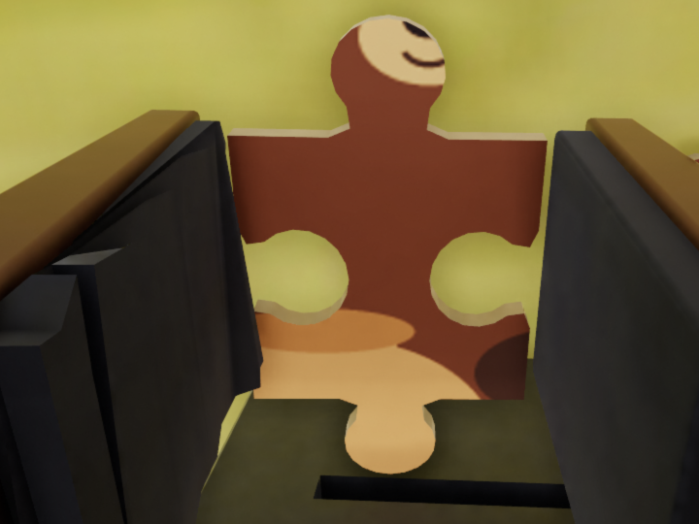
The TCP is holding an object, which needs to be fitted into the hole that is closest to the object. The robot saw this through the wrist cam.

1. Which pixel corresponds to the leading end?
(390, 466)
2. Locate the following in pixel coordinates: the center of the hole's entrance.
(447, 491)
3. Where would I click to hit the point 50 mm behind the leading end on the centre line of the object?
(388, 16)
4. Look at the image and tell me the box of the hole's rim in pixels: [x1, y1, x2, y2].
[313, 475, 582, 509]
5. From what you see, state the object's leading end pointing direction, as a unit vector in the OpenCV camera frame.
[-0.02, 0.91, 0.42]
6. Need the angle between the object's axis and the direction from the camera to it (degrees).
48 degrees
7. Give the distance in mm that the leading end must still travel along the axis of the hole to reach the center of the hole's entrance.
2.7 mm
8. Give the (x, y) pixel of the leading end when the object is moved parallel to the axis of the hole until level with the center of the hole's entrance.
(391, 484)
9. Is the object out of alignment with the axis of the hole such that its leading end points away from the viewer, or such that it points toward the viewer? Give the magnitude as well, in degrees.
away, 2 degrees
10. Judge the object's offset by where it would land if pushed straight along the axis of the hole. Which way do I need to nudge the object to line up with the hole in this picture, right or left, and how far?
Right, 6.6 mm
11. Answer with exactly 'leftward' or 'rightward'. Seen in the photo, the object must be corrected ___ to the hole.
rightward
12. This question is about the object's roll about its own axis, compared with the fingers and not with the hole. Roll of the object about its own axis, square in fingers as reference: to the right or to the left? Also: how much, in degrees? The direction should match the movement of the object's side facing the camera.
left, 1 degree
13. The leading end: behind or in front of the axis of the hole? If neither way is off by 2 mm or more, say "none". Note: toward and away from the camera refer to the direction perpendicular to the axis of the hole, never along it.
none
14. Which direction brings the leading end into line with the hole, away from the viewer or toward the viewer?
toward
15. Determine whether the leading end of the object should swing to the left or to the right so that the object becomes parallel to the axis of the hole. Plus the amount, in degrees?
right, 1 degree
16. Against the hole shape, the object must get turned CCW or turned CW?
CW
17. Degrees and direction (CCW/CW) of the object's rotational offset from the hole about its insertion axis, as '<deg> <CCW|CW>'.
4 CCW
